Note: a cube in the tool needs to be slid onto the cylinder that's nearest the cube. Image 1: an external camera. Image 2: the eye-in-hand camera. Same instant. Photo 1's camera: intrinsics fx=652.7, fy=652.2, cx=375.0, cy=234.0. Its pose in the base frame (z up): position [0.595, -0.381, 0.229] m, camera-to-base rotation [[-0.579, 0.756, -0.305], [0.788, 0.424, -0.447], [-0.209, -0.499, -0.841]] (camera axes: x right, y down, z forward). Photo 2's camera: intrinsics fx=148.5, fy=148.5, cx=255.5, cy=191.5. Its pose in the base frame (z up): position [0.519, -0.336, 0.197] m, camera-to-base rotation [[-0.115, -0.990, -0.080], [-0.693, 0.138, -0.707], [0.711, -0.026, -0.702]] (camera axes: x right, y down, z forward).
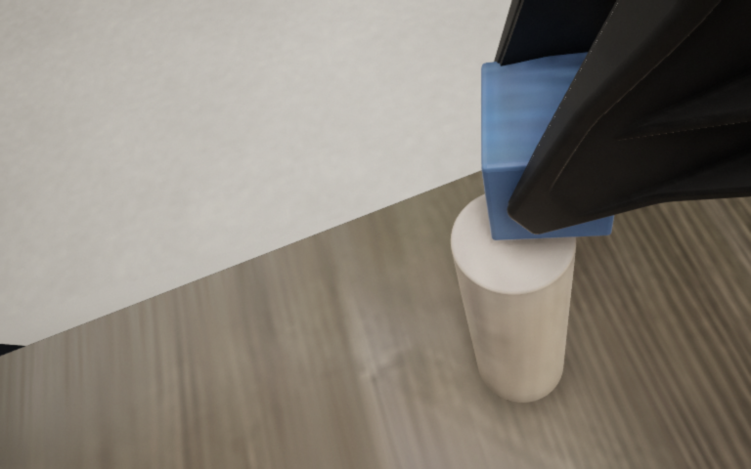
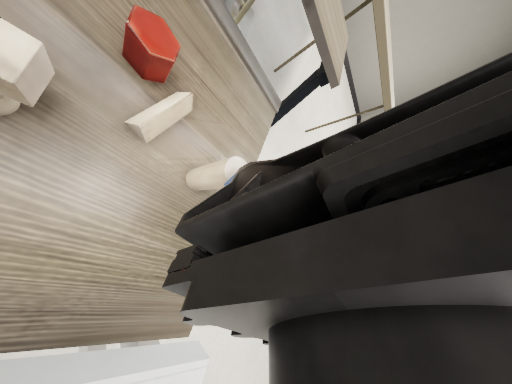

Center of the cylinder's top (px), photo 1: (511, 237)
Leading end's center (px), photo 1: (547, 186)
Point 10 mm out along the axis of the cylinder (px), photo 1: (510, 215)
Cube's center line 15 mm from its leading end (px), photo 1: (546, 148)
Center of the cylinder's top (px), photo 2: (238, 171)
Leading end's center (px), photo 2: (241, 188)
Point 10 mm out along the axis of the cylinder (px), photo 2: (245, 170)
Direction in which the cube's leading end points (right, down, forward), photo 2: [-0.72, 0.03, 0.69]
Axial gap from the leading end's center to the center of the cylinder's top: 2.6 mm
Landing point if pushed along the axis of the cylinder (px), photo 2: (239, 188)
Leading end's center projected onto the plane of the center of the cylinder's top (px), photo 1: (546, 192)

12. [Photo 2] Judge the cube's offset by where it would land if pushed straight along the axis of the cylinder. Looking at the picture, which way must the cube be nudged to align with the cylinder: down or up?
Up

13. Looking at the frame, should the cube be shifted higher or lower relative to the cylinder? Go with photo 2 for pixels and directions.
Higher

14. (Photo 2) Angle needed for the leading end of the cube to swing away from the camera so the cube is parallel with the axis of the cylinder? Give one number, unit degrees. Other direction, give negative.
1

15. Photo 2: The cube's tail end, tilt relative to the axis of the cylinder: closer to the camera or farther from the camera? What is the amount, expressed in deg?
1° farther

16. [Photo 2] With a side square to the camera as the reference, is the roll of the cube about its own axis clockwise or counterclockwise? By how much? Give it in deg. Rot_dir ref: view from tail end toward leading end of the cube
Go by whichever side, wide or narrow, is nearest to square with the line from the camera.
35° counterclockwise
